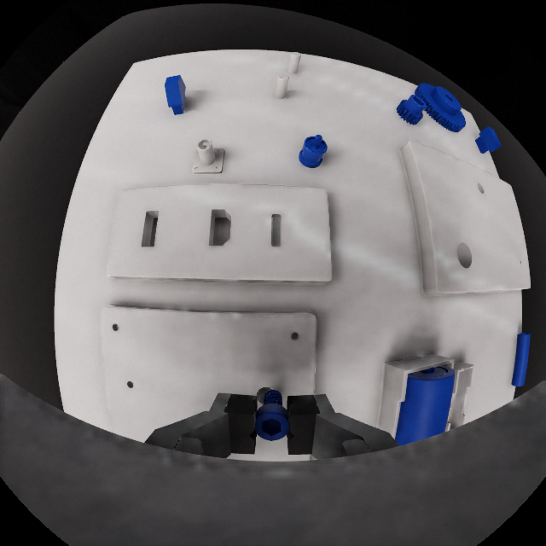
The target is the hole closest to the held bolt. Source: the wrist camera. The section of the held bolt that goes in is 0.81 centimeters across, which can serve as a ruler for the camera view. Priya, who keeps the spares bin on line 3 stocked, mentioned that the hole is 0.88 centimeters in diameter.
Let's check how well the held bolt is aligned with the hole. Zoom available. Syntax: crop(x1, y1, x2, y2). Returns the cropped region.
crop(220, 360, 320, 460)
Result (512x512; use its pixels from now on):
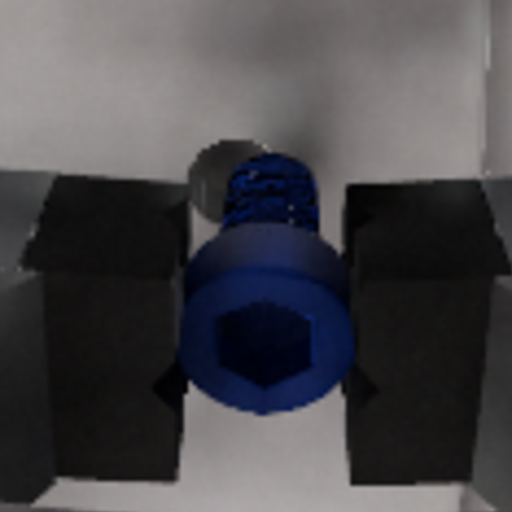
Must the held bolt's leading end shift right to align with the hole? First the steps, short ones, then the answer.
Leading end at (272, 190), hole at (236, 183)
Gap along the axis ≈ 3.6 mm
Pushed straight in, it lands at (268, 176)
Its miss has a component of 33.2 px right
Scale that way ≈ 10.85 px/mm
Offset = 33.2 / 10.85 = 3.1 mm
Answer: no
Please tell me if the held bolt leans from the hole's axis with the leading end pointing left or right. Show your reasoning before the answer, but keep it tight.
Leading end at (272, 190)
20 mm back along its center line: (267, 291)
If it were straight, that would be at (296, 286)
The difference has a component of 29.0 px left
At about 13.55 px/mm, that's 29.0 / 13.55 = 2.1 mm
Its tail end leans asin(2.1 / 20) = 6° that way, so its leading end points right
Answer: right
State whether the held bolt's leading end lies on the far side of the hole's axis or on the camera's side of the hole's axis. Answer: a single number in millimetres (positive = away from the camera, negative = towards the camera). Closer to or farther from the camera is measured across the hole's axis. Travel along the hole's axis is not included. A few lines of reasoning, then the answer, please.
Leading end at (272, 190), hole at (236, 183)
Gap along the axis ≈ 3.6 mm
Pushed straight in, it lands at (268, 176)
Its miss has a component of 1.1 px towards the camera
Scale that way ≈ 9.65 px/mm
Offset = 1.1 / 9.65 = 0.1 mm
Answer: -0.1
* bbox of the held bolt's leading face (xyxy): [226, 150, 317, 230]
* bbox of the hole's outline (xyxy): [187, 140, 284, 226]
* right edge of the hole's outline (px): (284, 174)
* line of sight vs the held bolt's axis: 23 degrees
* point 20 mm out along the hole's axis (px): (252, 275)
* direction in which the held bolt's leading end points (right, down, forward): [0.02, 0.13, 0.99]
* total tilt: 6 degrees
